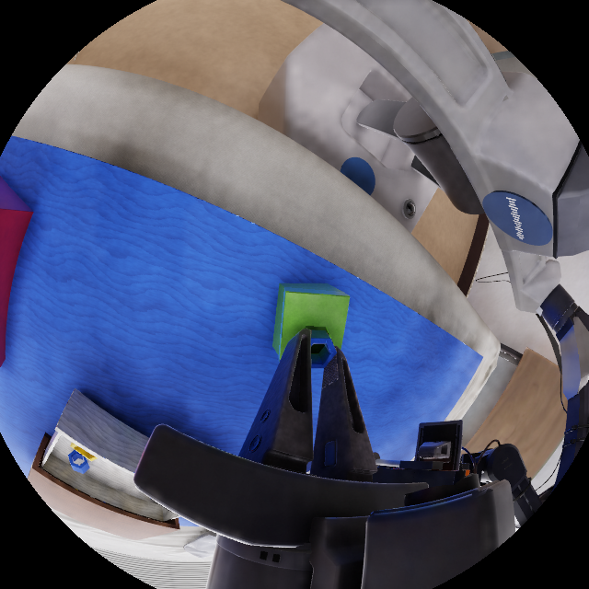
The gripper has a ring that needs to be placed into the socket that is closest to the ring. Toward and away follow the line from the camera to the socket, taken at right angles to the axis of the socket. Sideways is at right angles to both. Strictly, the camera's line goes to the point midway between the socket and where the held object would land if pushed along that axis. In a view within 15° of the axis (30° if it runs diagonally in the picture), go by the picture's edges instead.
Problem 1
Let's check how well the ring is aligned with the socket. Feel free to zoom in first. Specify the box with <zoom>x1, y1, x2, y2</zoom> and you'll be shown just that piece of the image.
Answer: <zoom>270, 290, 370, 390</zoom>
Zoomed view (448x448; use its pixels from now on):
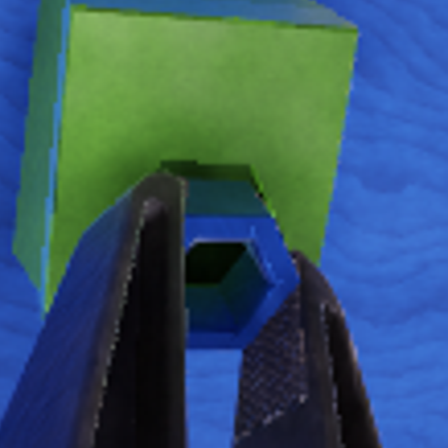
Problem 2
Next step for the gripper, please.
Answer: Tilt the ring's tail end 3° to the left and 3° nearer to the camera, pivoting on its leading end. Then push it straight in.
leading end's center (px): (197, 245)
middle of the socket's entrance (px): (198, 236)
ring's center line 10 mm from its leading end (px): (214, 279)
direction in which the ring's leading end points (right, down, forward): [-0.15, -0.24, 0.96]
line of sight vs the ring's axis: 30°
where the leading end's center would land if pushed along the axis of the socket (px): (194, 238)
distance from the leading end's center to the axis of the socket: 0.7 mm
